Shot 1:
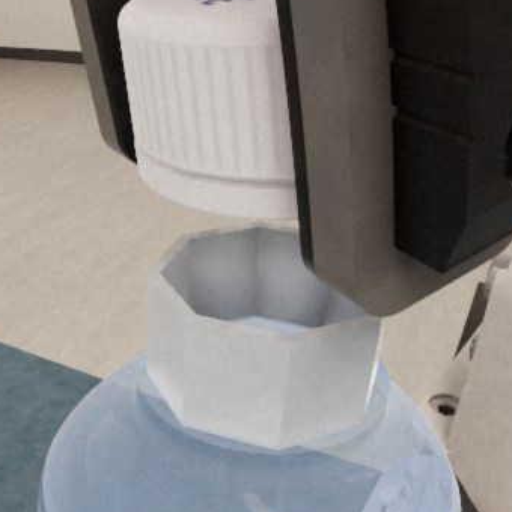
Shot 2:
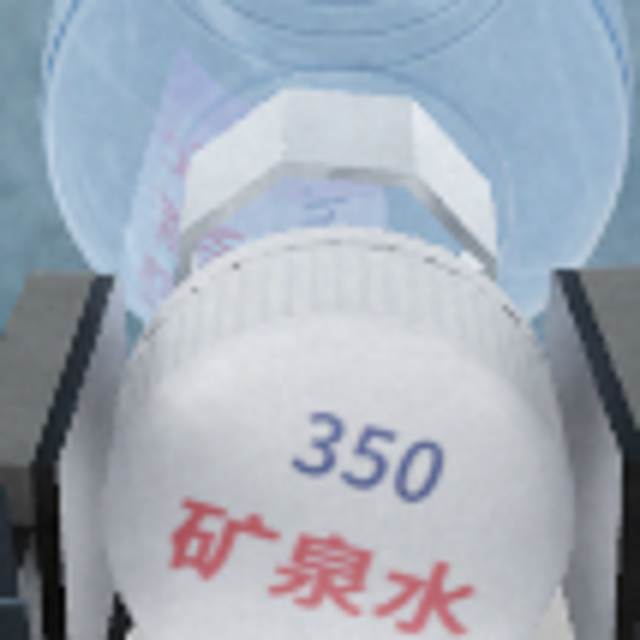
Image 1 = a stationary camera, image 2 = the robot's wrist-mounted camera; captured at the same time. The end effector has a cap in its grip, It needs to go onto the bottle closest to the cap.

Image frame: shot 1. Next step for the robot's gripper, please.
Tilt the cap's tail end 7 degrees to the right and 4 degrees away from the viewer, pivoting on its leading end. Move the cap 0.0015 m to the left and 0.0018 m toward the viewer. Then push it straight on.
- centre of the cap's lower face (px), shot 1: [296, 148]
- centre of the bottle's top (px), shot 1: [272, 273]
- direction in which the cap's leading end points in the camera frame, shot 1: [0.15, 0.84, 0.52]
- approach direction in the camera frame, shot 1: [0.02, 0.87, 0.49]
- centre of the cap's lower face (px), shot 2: [337, 425]
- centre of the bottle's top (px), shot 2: [333, 305]
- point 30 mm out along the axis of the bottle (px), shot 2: [328, 533]
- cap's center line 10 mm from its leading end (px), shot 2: [338, 489]
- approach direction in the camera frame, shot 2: [0.03, -0.30, 0.95]
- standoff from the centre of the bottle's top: 0.0138 m
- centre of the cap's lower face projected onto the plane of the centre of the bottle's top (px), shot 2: [338, 329]
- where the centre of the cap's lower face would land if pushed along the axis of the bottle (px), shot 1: [287, 267]
